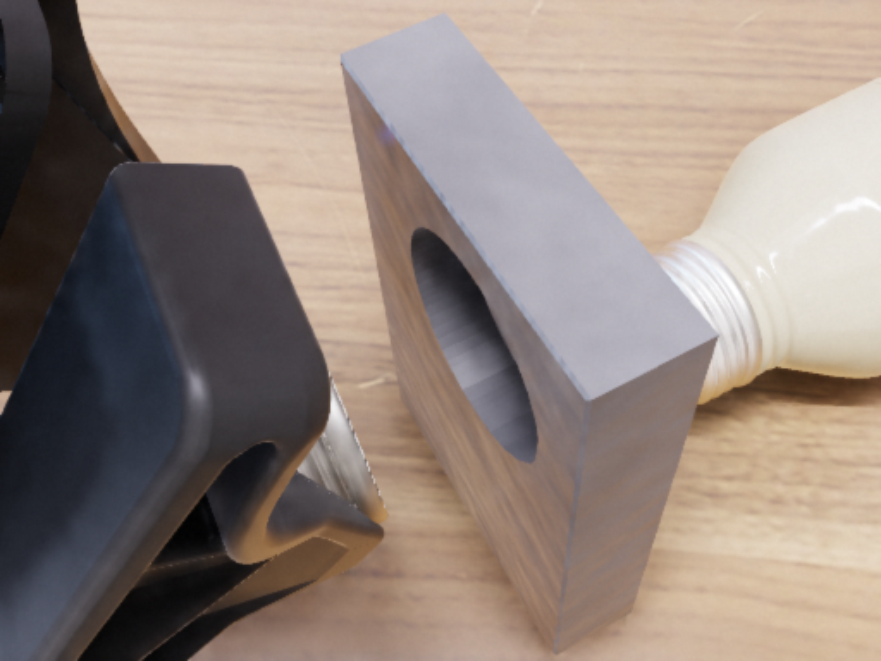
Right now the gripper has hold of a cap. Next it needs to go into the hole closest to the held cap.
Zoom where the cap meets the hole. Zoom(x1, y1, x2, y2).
zoom(170, 141, 690, 661)
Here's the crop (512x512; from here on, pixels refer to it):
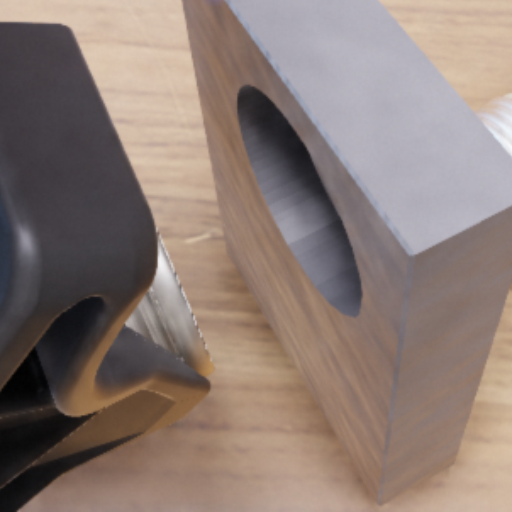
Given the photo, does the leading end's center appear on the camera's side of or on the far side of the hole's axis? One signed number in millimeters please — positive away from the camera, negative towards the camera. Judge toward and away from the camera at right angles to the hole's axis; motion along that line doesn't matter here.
8.1
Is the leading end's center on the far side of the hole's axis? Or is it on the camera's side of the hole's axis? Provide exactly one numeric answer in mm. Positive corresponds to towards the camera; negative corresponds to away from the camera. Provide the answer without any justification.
-8.1
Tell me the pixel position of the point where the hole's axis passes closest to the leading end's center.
(175, 260)
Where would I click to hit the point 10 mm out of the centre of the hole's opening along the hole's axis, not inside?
(245, 227)
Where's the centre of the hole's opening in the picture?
(296, 202)
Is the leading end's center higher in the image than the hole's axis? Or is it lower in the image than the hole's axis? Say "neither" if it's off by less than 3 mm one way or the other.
neither
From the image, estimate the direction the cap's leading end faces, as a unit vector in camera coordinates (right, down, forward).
[0.92, -0.38, 0.11]
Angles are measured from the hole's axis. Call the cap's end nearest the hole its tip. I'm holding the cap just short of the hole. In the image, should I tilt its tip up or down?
Up
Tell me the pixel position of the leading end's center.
(172, 267)
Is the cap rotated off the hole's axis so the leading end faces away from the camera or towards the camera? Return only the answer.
towards
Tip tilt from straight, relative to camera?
6.2° toward the camera.
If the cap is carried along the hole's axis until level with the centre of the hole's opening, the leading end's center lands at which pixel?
(288, 211)
